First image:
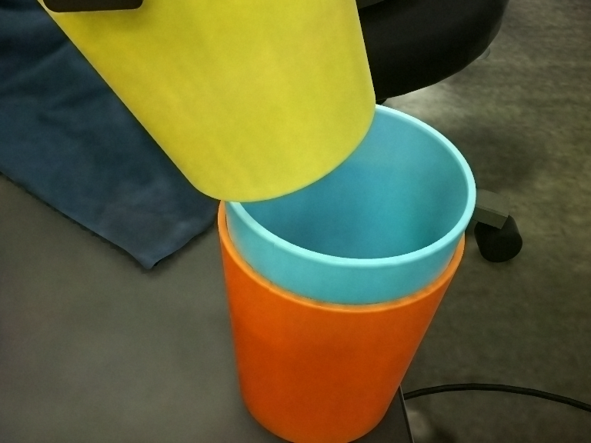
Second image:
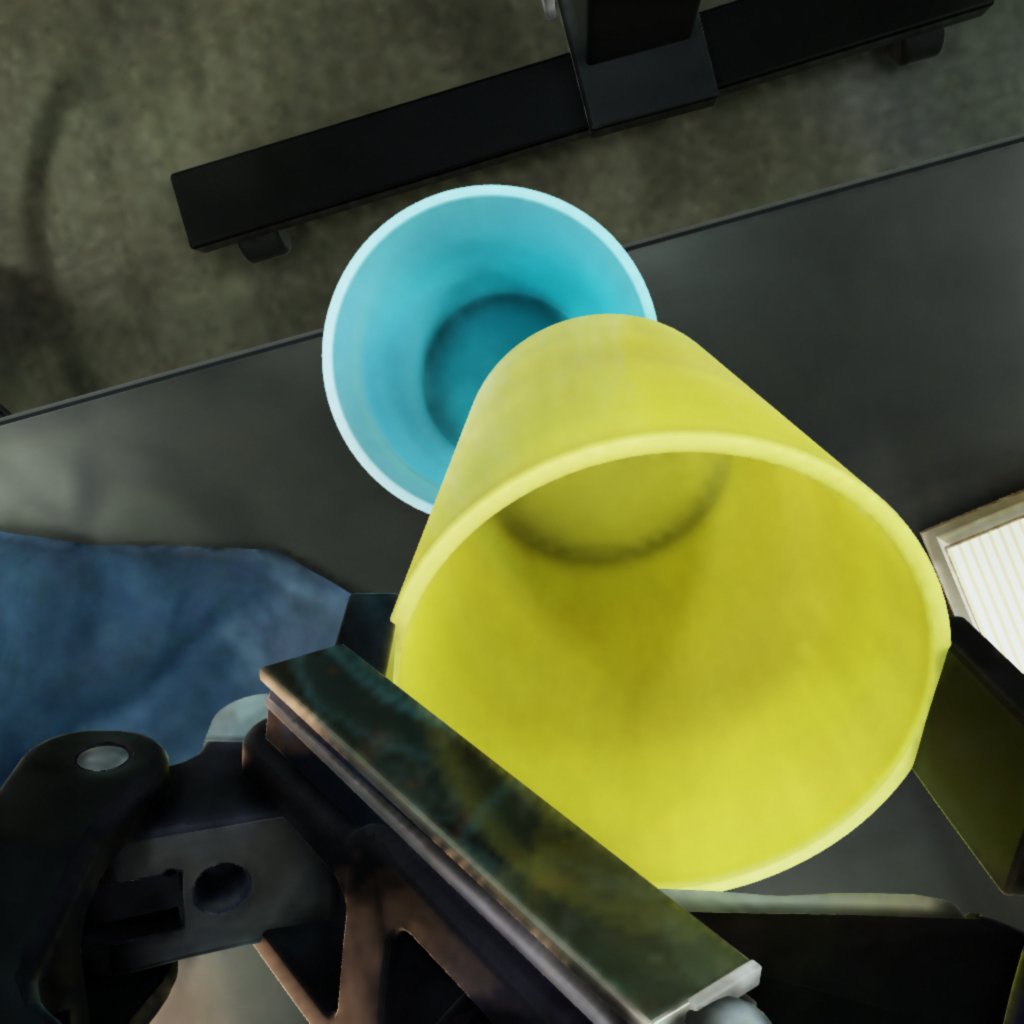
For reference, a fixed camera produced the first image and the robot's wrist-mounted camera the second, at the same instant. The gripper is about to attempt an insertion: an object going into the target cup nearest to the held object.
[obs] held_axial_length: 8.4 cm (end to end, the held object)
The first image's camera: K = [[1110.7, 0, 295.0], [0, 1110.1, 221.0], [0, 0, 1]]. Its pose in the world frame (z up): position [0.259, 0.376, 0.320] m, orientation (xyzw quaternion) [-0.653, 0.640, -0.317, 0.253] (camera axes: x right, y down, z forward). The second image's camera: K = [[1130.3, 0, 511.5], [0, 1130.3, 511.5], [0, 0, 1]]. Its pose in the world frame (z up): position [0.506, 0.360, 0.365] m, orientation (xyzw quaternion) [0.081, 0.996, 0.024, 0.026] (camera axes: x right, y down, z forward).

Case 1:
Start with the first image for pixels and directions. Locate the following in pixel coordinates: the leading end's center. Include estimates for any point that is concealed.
(279, 132)
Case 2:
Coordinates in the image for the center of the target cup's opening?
(349, 174)
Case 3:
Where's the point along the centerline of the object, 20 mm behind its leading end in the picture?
(252, 75)
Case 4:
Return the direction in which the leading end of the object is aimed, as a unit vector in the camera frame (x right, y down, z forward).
[0.35, 0.68, 0.64]
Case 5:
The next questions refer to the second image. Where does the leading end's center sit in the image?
(602, 443)
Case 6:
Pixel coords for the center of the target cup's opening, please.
(489, 356)
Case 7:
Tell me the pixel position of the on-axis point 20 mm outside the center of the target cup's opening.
(483, 348)
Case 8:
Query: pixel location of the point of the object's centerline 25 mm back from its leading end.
(616, 500)
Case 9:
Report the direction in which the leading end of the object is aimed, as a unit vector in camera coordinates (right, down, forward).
[-0.03, -0.47, 0.88]
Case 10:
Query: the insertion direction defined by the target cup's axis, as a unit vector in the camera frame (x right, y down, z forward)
[0.05, -0.05, 1.00]
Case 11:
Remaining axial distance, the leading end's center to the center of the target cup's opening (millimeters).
31 mm
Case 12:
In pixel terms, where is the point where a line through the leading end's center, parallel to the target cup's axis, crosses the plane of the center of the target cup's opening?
(598, 444)
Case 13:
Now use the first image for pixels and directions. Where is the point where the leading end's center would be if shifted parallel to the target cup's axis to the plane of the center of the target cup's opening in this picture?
(271, 216)
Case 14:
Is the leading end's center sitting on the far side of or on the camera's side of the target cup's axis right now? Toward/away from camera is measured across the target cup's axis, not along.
Camera's side
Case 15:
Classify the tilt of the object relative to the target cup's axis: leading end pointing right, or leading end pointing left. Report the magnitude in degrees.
25° right
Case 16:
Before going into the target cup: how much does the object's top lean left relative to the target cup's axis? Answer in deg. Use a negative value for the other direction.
25
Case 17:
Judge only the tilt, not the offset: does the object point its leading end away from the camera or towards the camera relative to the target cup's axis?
Away
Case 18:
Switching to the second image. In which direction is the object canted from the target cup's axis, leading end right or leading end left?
Left
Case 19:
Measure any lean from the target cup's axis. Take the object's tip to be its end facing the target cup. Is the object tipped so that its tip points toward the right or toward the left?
Its tip points toward the left.
